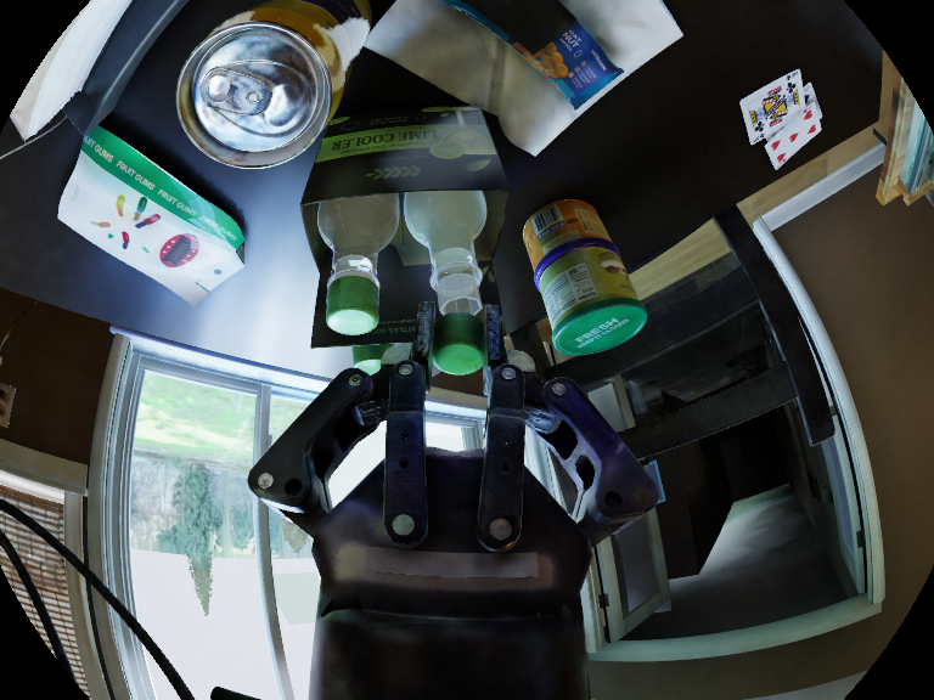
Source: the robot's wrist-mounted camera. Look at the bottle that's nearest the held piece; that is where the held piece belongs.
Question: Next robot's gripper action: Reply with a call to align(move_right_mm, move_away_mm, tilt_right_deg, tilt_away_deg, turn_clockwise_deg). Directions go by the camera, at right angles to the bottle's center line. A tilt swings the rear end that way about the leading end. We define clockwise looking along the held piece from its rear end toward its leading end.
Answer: align(2.5, -7.8, 8, 15, 0)

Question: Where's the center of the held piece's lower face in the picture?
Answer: (459, 331)

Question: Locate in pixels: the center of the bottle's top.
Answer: (461, 308)

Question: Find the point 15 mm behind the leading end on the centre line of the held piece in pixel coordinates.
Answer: (458, 355)

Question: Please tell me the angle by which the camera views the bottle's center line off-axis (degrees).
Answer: 57°

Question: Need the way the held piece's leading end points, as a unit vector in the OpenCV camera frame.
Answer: [0.01, -0.75, 0.66]

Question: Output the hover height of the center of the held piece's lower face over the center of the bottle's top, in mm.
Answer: 7.7 mm

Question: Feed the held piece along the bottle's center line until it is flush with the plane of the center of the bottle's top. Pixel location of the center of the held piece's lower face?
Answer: (457, 318)

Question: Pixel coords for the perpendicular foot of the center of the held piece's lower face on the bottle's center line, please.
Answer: (463, 322)
